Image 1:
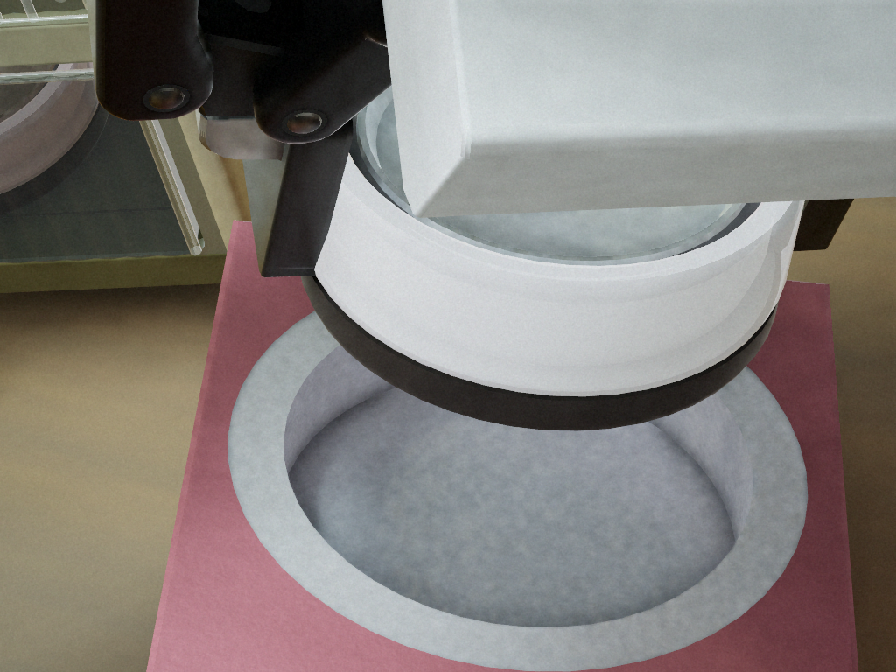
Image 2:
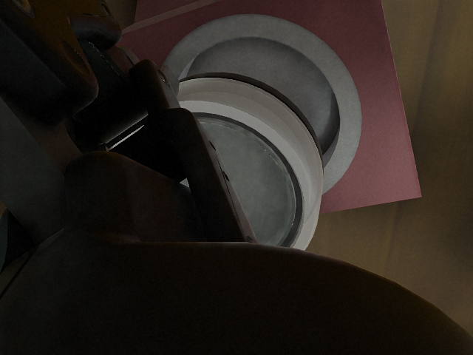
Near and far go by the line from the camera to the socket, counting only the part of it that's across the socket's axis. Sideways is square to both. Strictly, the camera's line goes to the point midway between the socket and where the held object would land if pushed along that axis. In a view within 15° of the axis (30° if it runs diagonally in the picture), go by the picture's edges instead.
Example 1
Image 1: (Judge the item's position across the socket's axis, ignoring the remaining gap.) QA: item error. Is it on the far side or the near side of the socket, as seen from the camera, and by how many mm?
Far side, 4 mm
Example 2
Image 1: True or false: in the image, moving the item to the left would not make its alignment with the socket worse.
False
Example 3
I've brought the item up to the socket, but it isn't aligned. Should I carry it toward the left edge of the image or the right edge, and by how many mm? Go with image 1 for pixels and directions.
The right edge, 1 mm
